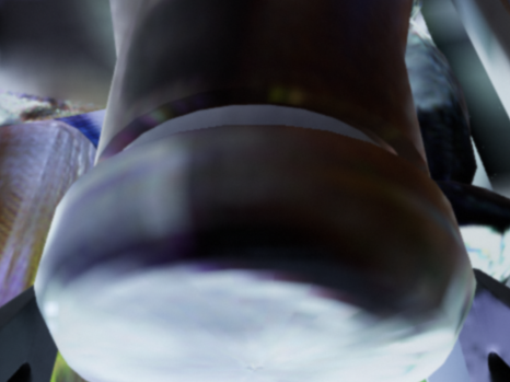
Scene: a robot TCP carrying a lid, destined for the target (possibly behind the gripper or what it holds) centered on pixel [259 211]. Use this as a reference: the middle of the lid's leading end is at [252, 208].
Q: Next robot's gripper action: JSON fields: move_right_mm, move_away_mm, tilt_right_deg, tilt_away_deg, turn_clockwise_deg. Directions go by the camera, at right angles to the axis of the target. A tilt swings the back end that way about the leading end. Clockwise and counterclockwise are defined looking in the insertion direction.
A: {"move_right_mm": 1.7, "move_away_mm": 6.6, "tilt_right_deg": -1, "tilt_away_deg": -1, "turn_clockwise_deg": 0}
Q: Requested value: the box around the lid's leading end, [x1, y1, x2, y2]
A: [104, 105, 401, 279]
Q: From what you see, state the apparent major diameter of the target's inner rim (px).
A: 304 px
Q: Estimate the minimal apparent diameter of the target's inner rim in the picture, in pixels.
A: 184 px
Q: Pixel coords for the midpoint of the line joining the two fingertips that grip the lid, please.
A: [253, 300]
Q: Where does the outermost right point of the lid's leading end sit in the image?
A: [398, 207]
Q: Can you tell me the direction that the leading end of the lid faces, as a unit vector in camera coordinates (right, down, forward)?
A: [0.00, -0.68, 0.73]
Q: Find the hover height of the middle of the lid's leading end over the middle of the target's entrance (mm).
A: 4 mm
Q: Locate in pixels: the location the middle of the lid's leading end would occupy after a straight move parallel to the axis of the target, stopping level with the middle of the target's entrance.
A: [252, 194]
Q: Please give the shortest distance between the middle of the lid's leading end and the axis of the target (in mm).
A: 7 mm
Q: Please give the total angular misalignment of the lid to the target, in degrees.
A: 2 deg
